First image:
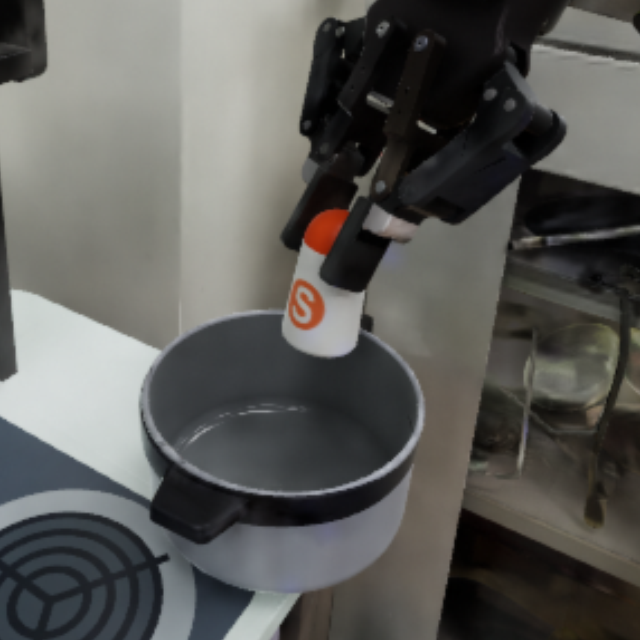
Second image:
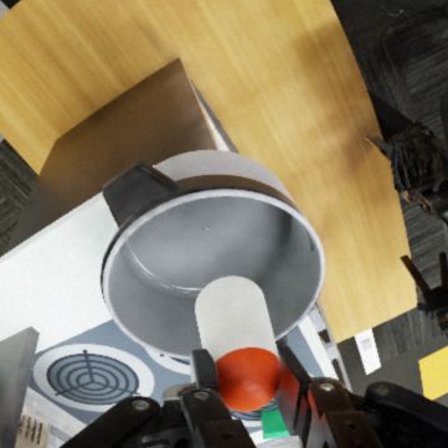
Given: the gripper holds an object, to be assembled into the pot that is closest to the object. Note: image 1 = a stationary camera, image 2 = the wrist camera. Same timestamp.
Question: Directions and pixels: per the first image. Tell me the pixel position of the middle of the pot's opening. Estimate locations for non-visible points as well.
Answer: (283,388)

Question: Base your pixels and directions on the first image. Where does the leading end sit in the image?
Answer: (318,338)

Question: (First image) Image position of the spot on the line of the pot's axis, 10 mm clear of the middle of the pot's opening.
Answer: (284,370)

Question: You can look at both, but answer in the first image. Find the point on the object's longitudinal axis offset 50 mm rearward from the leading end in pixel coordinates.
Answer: (338,236)

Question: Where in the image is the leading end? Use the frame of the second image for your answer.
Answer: (229,302)

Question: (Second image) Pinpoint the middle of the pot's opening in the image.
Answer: (216,291)

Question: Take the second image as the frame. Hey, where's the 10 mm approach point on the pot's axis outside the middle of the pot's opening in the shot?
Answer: (219,304)

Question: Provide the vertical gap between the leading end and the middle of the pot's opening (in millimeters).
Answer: 24 mm

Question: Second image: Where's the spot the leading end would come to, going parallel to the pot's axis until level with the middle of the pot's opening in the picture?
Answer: (222,270)

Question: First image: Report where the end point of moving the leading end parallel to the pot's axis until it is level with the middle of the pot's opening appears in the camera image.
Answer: (315,382)

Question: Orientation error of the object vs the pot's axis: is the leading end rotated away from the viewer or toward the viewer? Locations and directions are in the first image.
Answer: Toward

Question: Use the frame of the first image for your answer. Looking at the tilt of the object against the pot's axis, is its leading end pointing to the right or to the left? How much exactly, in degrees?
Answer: Left, 6.7°

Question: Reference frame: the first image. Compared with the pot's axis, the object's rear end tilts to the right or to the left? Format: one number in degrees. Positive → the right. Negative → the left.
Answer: +6.7

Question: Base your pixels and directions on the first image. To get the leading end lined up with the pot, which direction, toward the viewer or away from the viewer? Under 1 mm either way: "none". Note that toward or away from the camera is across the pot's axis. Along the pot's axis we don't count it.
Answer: Toward

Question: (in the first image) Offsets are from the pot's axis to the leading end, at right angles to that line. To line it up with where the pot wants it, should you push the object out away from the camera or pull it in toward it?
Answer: Pull in
